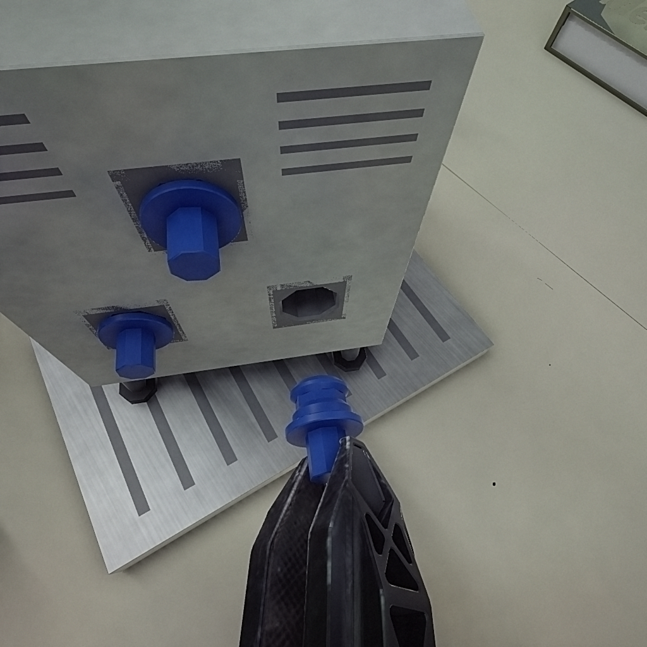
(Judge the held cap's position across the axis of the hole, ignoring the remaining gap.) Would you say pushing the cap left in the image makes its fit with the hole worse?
Yes

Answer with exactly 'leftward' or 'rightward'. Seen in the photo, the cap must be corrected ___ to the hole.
rightward

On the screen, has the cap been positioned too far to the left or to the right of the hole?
It has been positioned too far to the left.

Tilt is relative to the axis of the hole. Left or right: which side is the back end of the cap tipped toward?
Left

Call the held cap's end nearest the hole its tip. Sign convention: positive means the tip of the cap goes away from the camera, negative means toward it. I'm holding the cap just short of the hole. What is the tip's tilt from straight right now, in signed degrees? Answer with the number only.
5.9

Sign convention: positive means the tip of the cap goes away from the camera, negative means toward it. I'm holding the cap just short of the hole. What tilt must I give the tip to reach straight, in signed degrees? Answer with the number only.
-5.9

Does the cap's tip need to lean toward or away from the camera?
It needs to lean toward the camera.
